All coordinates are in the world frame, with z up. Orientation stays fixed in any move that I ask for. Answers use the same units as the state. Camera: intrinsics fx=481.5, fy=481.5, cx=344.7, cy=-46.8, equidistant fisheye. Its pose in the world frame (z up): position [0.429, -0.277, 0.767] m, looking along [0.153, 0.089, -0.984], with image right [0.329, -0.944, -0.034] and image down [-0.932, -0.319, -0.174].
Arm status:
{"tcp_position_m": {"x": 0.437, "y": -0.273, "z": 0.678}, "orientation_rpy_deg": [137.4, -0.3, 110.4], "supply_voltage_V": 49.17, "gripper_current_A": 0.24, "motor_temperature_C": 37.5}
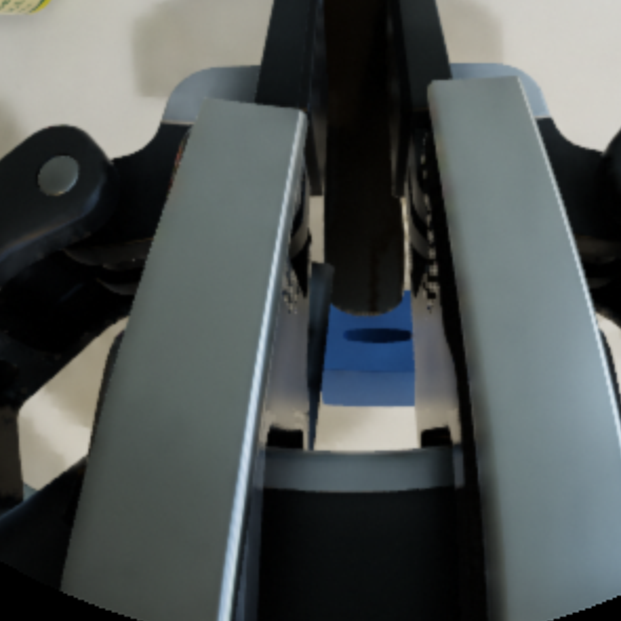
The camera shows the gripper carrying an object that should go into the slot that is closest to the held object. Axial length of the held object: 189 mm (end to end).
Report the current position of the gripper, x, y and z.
{"x": 0.437, "y": -0.273, "z": 0.678}

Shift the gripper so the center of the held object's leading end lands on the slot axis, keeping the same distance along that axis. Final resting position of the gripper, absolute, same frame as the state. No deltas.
{"x": 0.441, "y": -0.276, "z": 0.672}
